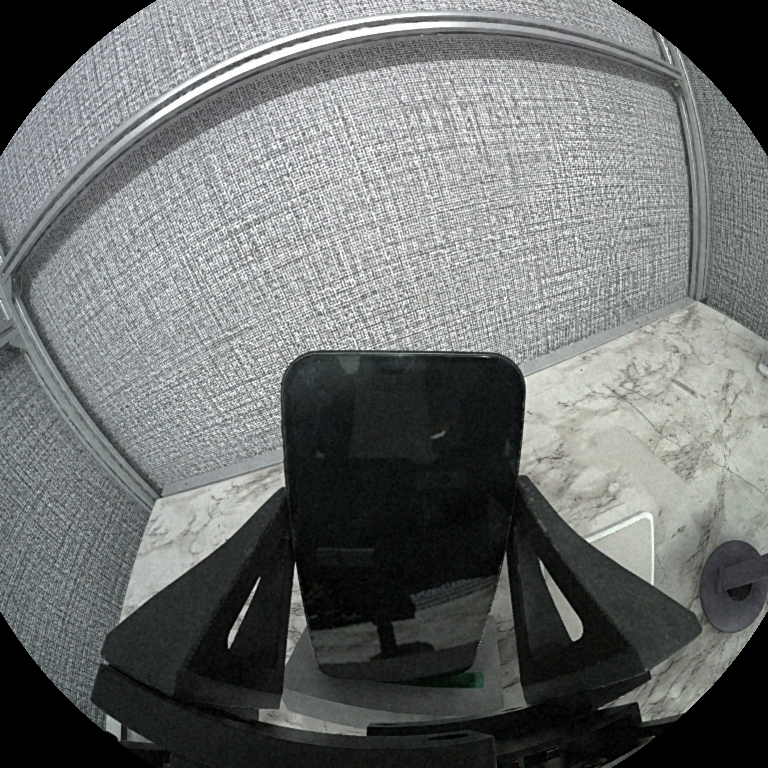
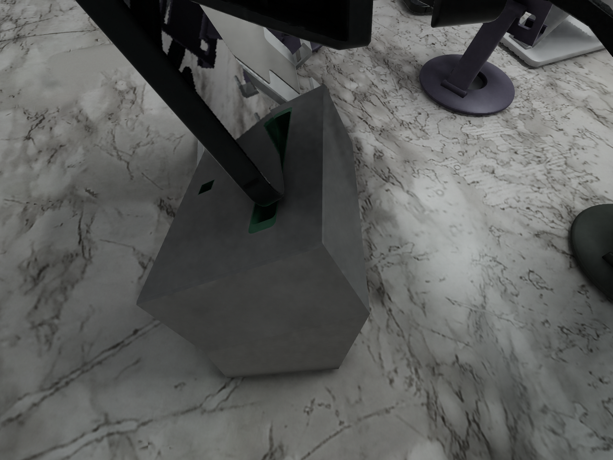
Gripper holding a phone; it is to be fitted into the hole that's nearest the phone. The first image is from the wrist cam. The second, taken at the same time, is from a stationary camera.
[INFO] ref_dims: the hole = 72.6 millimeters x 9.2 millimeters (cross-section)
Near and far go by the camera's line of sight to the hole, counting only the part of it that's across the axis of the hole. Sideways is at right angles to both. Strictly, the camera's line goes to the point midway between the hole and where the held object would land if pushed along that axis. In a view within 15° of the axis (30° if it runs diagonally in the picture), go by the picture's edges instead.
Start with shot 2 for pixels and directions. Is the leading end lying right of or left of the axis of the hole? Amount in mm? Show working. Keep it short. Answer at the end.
Leading end at (272, 159), hole at (274, 158)
Gap along the axis ≈ 0.7 mm
Pushed straight in, it lands at (273, 160)
Its miss has a component of 1.8 px left
Scale that way ≈ 2.57 px/mm
Offset = 1.8 / 2.57 = 0.7 mm
Answer: 0.7 mm left
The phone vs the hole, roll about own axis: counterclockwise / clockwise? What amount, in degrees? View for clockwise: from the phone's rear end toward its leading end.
10 degrees counterclockwise
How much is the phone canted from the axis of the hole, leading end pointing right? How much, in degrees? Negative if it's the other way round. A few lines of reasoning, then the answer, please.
Leading end at (272, 159)
50 mm back along its center line: (179, 36)
If it were straight, that would be at (187, 30)
The difference has a component of 9.7 px left
At about 3.34 px/mm, that's 9.7 / 3.34 = 2.9 mm
Its rear end leans asin(2.9 / 50) = 3° that way, so its leading end points right
Answer: +3
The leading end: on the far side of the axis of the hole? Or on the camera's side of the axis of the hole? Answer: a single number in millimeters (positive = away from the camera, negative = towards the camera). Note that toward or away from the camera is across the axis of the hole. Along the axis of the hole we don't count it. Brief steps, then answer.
Shot 2: leading end at (272, 159), hole at (274, 158)
Shot 1: leading end at (395, 675), hole at (399, 676)
Let g be the gap along the axis, d the offset away from shot 2's camera, and s the offset to the right in shot 2
s ≈ -0.7 mm
In shot 2 it looks -0.1 mm out along the axis: 0.9 g + 0.43 d = -0.1
In shot 1 it looks -1.9 mm across the axis (right is positive): 0.94 d + 0.35 s = -1.9
Solving: g = 0.7 mm, d = -1.8 mm
Answer: -1.8
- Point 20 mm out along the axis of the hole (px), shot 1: (401, 658)
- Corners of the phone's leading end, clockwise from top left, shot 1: (333, 668), (456, 665), (458, 677), (331, 679)
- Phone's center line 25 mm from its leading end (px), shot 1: (397, 648)
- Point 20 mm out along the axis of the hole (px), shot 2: (245, 114)
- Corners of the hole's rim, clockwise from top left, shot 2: (273, 118), (291, 110), (275, 217), (250, 225)
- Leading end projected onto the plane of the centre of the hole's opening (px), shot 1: (395, 676)
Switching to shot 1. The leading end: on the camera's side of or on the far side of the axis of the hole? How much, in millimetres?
0.1 mm to the far side
